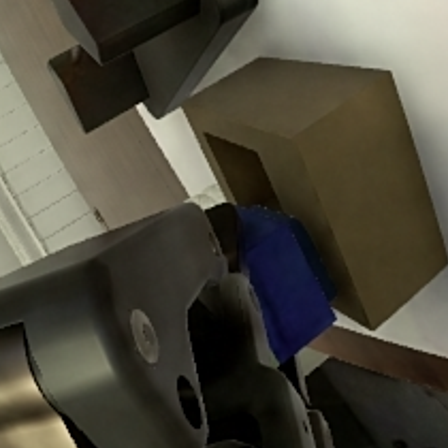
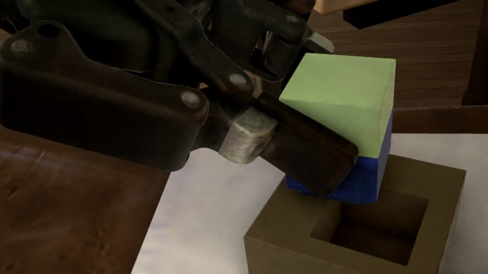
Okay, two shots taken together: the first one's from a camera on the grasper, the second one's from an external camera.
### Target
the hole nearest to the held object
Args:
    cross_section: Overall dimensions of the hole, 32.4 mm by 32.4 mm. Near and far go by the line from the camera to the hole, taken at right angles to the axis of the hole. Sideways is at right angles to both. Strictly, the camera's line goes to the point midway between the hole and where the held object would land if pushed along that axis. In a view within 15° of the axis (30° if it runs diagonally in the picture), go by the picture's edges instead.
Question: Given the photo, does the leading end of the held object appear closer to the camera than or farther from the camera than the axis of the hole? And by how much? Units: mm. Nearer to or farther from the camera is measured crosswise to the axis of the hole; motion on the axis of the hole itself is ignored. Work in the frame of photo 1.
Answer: 6 mm closer

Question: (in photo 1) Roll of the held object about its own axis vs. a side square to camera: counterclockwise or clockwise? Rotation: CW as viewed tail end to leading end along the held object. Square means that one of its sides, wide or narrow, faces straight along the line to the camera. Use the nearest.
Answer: Clockwise

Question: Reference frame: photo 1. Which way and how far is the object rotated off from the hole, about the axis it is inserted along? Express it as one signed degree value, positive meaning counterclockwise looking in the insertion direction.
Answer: +6.6°

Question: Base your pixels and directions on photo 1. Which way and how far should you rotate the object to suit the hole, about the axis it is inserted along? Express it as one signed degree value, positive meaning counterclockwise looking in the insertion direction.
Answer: -6.6°

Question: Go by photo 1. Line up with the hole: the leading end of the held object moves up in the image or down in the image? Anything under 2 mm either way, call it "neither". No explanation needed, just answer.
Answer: Up

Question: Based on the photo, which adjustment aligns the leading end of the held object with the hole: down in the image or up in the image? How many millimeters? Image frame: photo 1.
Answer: 21 mm up

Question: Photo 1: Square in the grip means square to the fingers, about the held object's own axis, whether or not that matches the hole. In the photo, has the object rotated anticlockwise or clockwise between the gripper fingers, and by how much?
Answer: It has rotated 6.4° anticlockwise between the fingers.

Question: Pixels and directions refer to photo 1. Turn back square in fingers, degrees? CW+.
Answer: +6.4°

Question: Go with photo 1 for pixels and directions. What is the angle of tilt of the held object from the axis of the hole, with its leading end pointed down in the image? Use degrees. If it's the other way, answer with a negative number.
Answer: -0.6
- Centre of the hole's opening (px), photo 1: (249,188)
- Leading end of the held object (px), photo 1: (295,249)
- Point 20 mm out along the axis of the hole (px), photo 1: (191,227)
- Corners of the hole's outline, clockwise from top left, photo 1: (202,131), (256,151), (301,250), (243,218)
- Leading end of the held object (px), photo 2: (340,177)
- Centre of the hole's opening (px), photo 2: (370,217)
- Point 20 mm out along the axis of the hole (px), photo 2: (373,173)
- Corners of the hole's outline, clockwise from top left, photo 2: (341,177), (429,199), (406,266), (309,236)
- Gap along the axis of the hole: 1 mm
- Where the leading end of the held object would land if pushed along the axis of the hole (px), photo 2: (340,180)
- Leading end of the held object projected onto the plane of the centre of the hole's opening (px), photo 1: (299,246)
